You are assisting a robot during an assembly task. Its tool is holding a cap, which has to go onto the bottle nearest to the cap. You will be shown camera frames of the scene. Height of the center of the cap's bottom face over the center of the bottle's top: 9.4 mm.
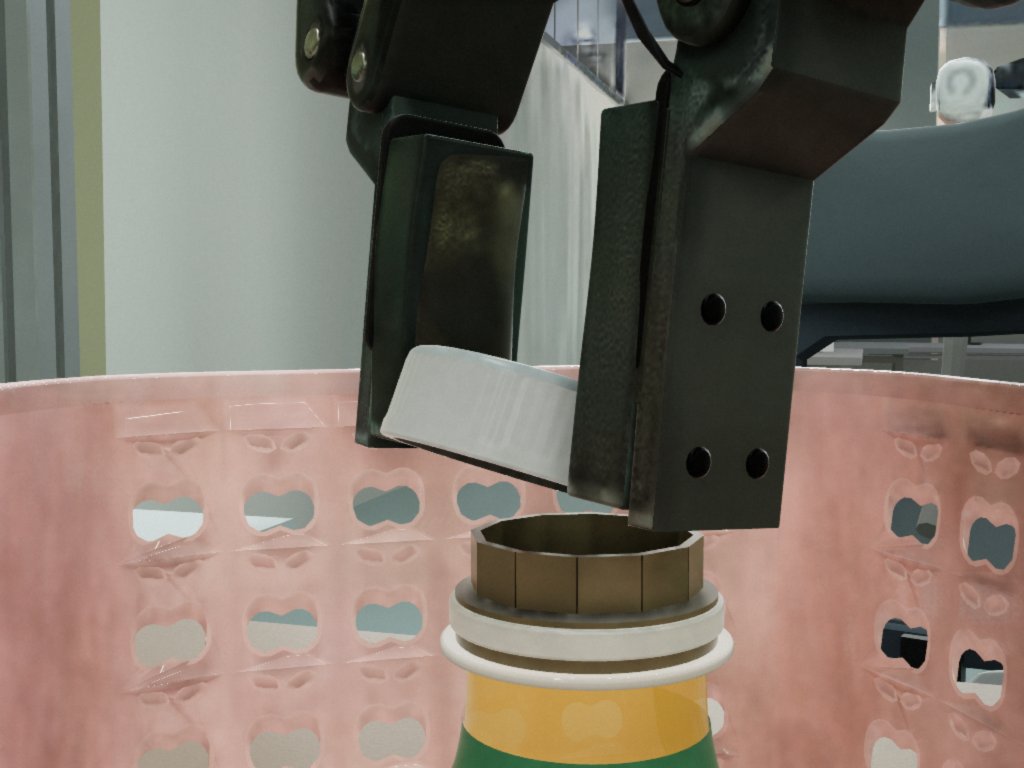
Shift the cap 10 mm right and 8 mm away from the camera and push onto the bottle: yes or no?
No. Tilt the cap's top 16° left and 11° toward the camera, pivoting on its bottom. Then make that move, and push it straight on.
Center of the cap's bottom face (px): (515, 474)
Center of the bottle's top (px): (585, 532)
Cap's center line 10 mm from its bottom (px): (536, 404)
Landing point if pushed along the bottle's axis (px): (515, 542)
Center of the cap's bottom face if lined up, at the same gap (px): (586, 466)
